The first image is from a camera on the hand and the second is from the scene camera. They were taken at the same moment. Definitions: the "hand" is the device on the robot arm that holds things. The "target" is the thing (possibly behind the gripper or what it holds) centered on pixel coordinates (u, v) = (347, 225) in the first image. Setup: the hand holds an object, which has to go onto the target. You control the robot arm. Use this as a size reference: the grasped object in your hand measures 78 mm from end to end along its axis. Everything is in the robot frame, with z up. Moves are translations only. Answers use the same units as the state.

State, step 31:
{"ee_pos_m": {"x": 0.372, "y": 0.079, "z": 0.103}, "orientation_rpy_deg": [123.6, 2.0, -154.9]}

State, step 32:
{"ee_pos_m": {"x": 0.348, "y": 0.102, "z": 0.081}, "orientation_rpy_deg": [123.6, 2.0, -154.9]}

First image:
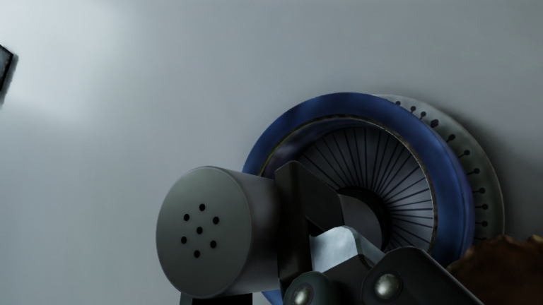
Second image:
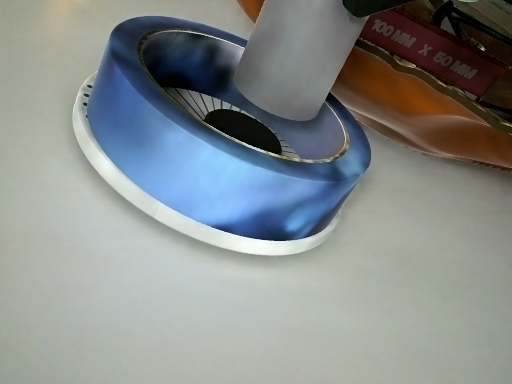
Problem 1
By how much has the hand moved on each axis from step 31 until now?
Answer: {"x": -0.024, "y": 0.023, "z": -0.022}
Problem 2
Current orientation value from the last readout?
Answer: [123.6, 2.0, -154.9]
